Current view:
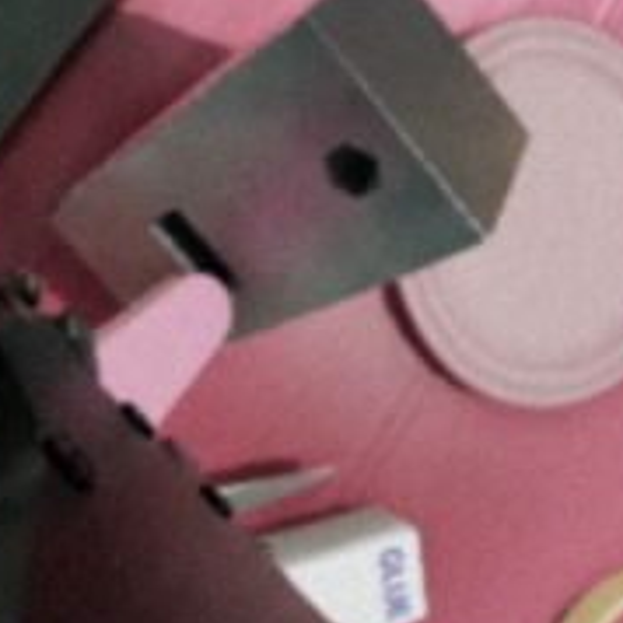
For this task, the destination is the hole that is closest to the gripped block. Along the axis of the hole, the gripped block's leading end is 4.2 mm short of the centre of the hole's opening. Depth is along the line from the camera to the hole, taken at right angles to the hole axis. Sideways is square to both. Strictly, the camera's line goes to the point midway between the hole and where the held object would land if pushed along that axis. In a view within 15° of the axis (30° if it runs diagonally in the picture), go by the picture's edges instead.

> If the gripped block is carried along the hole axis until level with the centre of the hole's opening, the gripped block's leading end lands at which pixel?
(221, 279)
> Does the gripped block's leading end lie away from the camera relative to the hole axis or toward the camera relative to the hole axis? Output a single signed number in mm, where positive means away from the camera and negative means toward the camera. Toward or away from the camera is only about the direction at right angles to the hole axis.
+0.7
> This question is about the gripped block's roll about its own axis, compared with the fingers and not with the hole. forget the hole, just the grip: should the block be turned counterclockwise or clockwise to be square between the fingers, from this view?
counterclockwise
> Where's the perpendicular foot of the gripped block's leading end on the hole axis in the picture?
(185, 266)
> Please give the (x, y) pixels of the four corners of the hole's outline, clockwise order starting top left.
(147, 225), (175, 207), (245, 286), (213, 300)
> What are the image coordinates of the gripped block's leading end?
(212, 290)
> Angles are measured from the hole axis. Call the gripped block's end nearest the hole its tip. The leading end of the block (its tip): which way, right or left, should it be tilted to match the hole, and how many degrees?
Left, 5.0°
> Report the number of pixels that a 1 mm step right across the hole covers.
4.3
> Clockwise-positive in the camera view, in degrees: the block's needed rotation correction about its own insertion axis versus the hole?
-9.4°
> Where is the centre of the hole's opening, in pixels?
(195, 255)
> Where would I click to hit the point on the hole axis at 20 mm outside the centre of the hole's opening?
(148, 309)
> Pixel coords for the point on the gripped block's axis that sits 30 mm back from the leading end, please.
(131, 370)
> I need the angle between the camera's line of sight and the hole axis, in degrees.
52.9°
